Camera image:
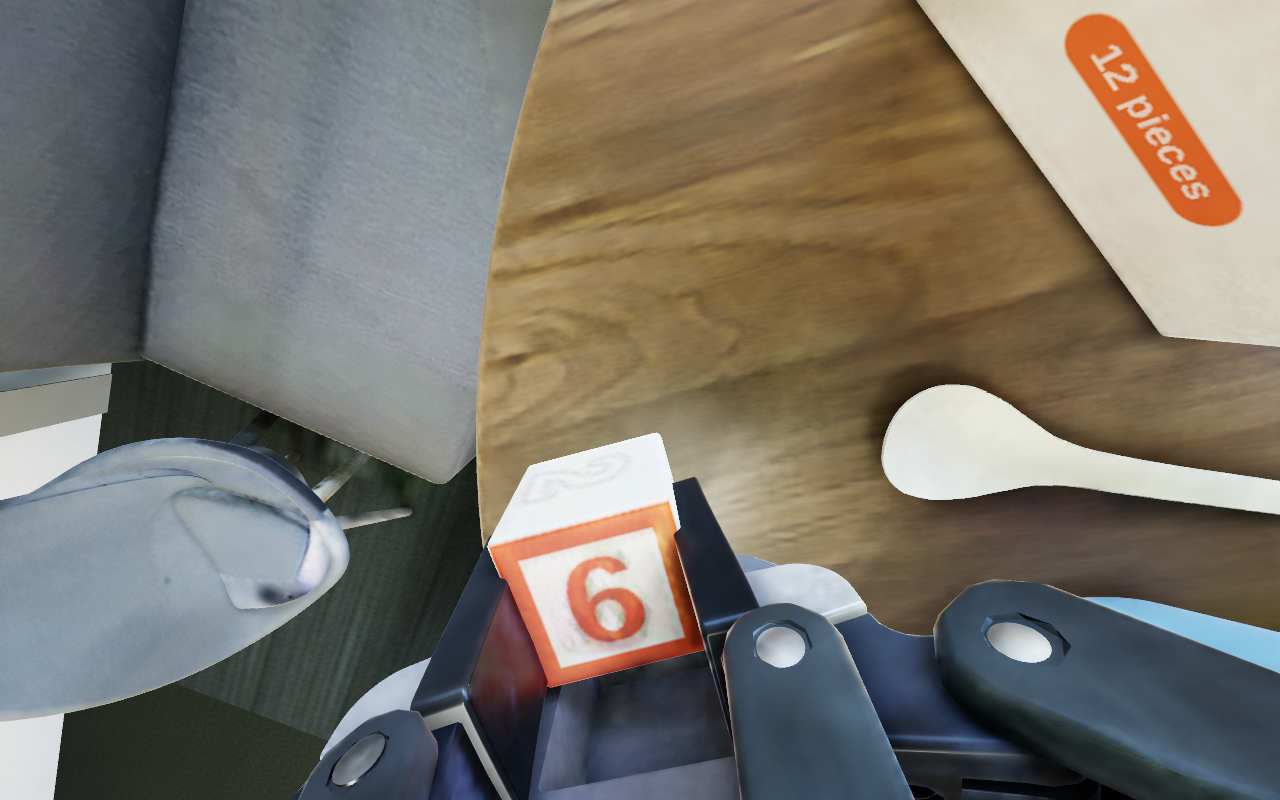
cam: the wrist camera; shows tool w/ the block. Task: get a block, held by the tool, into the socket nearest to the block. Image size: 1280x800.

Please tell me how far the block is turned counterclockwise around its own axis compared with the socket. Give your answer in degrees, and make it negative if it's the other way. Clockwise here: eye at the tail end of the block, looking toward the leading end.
2.2
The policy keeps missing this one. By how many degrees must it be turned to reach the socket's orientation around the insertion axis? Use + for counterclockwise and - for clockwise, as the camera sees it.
-2.2°
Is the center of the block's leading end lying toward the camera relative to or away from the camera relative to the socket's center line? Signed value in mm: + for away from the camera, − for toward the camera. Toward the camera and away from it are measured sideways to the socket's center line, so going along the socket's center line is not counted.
12
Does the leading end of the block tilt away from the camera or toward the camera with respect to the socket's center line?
away
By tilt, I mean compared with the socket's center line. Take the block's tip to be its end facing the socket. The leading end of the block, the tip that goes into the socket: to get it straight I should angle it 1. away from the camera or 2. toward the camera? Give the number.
2
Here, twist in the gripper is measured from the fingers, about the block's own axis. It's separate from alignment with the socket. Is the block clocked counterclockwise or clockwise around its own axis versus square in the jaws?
clockwise
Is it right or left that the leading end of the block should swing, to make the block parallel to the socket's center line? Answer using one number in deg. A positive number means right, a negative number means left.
-0.7
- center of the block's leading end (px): [629, 608]
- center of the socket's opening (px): [650, 672]
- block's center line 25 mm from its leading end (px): [594, 499]
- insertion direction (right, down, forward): [0.25, 0.94, 0.22]
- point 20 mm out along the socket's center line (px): [620, 577]
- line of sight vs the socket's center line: 47.1°
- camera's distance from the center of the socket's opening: 9.5 cm
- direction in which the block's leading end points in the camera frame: [0.26, 0.93, 0.26]
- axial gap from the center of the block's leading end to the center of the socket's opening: 5 mm
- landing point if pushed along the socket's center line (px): [636, 630]
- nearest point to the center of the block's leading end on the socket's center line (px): [642, 648]
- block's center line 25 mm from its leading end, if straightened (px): [595, 496]
